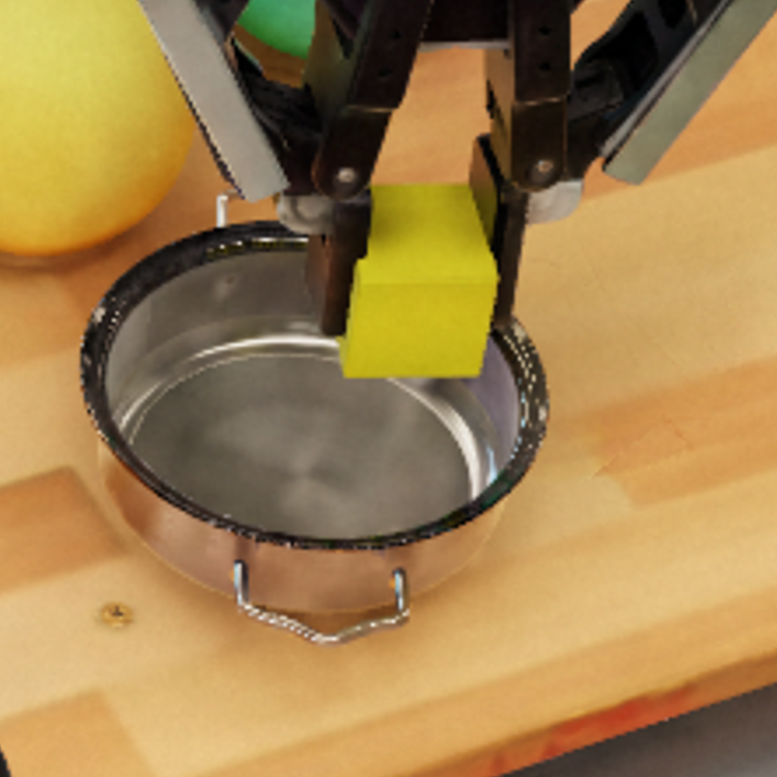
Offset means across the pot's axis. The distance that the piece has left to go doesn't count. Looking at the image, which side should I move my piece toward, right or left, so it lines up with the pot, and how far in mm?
Left, 16 mm

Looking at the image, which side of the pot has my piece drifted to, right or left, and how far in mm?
Right, 16 mm

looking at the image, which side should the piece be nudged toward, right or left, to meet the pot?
left

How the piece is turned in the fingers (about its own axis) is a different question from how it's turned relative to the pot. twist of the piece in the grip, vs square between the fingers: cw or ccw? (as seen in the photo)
cw

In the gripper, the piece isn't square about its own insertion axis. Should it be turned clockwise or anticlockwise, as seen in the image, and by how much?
anticlockwise, 3°

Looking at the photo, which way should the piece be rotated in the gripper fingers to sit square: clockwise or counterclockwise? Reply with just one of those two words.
counterclockwise
